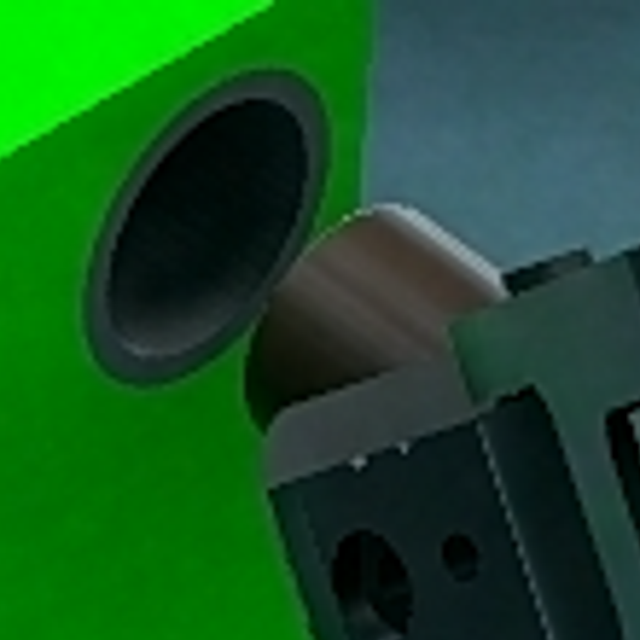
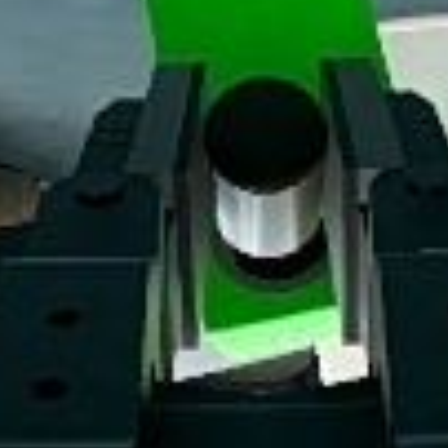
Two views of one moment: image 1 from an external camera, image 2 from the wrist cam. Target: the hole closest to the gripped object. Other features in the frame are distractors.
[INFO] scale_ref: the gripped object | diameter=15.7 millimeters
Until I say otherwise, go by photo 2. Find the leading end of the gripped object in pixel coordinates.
[267, 204]
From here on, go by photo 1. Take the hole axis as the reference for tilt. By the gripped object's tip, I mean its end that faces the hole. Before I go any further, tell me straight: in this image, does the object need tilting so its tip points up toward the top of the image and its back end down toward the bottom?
No
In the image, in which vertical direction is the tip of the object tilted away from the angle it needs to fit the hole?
Up
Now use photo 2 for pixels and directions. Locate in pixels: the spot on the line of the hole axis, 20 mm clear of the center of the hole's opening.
[263, 194]
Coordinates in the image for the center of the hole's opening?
[275, 227]
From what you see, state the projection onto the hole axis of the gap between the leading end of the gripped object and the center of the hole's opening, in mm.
11
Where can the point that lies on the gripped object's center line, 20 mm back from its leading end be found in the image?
[266, 165]
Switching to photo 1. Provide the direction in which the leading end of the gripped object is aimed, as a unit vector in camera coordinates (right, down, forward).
[-0.68, -0.52, 0.51]
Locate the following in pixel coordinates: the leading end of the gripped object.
[342, 324]
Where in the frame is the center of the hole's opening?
[207, 228]
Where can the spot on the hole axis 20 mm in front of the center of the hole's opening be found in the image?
[459, 385]
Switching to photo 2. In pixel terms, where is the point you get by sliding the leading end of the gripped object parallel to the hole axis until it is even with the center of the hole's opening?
[274, 222]
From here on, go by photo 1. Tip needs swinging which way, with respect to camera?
Toward the camera.
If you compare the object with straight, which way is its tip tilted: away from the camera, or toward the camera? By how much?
Away from the camera, 4 degrees
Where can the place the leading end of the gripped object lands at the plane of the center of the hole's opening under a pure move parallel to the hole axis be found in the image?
[207, 240]
